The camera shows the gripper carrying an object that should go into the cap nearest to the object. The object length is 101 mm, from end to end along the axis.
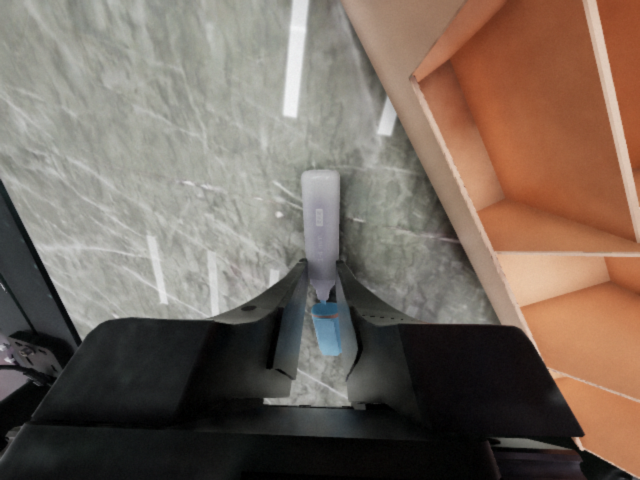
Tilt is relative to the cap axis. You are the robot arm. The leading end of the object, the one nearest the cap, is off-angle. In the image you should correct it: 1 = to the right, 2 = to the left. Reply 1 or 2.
1
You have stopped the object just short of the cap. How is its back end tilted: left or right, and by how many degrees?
Right, 8°
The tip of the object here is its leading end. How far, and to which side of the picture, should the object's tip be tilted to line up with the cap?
8° to the right
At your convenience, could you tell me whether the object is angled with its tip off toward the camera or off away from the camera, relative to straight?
Away
